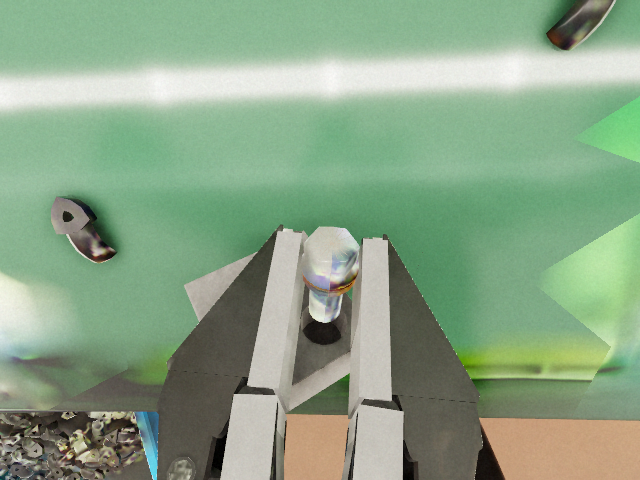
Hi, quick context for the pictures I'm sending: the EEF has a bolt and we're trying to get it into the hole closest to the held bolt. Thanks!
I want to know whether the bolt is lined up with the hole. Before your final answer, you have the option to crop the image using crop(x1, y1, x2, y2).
crop(240, 190, 430, 380)
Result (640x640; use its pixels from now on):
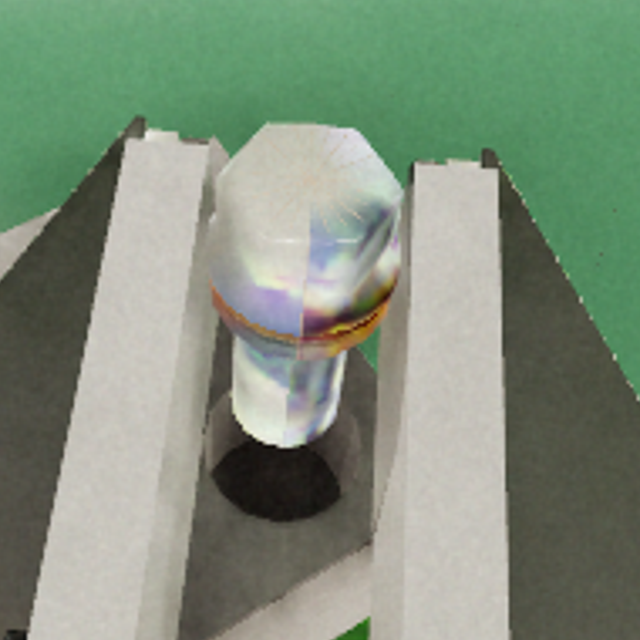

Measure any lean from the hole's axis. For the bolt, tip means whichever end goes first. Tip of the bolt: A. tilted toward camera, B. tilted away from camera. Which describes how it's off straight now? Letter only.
A

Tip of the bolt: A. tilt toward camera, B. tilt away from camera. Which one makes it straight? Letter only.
B

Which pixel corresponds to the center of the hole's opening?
(282, 443)

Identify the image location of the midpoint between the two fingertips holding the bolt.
(303, 261)

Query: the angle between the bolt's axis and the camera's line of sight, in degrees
31.3

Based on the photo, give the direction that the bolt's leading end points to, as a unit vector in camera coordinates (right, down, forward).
[-0.05, 0.67, 0.74]

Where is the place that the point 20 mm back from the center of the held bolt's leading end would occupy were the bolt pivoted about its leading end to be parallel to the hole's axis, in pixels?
(298, 304)

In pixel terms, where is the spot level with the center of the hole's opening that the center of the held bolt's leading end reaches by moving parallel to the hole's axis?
(278, 445)
